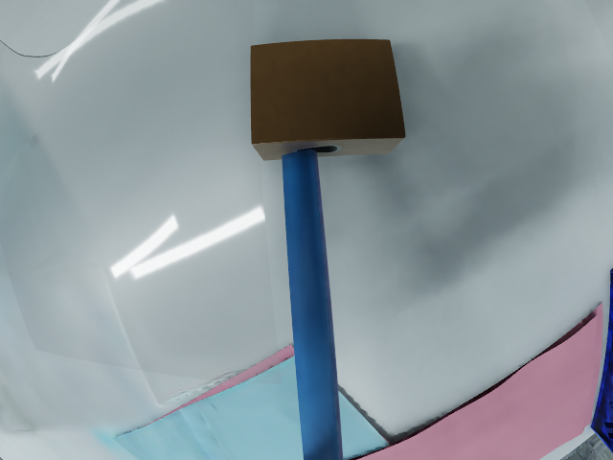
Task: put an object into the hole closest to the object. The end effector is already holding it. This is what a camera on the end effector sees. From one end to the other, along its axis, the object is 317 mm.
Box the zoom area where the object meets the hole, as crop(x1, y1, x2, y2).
crop(220, 90, 370, 240)
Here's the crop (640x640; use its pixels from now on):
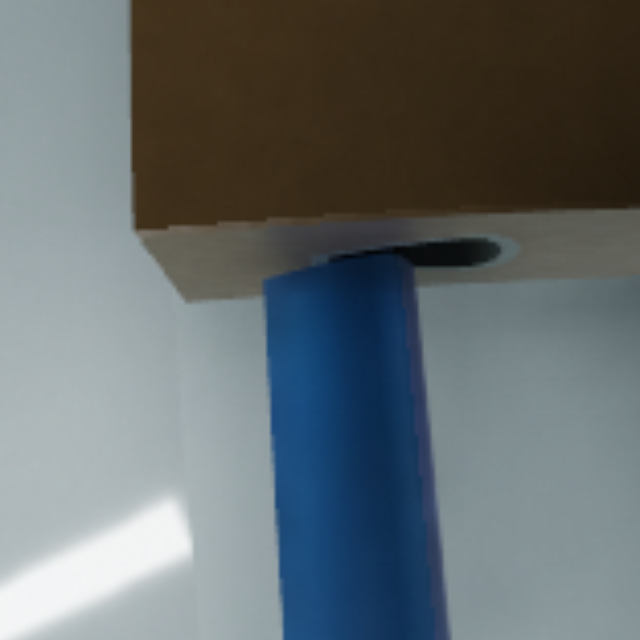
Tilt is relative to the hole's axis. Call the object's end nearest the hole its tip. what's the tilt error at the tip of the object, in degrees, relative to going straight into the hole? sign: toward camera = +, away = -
-15.4°
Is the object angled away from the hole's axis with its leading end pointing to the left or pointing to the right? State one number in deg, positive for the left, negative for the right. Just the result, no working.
1.4
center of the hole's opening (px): (415, 256)
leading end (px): (339, 279)
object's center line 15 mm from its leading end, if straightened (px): (349, 450)
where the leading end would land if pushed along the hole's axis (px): (338, 258)
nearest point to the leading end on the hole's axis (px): (417, 277)
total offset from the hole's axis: 0.68 cm
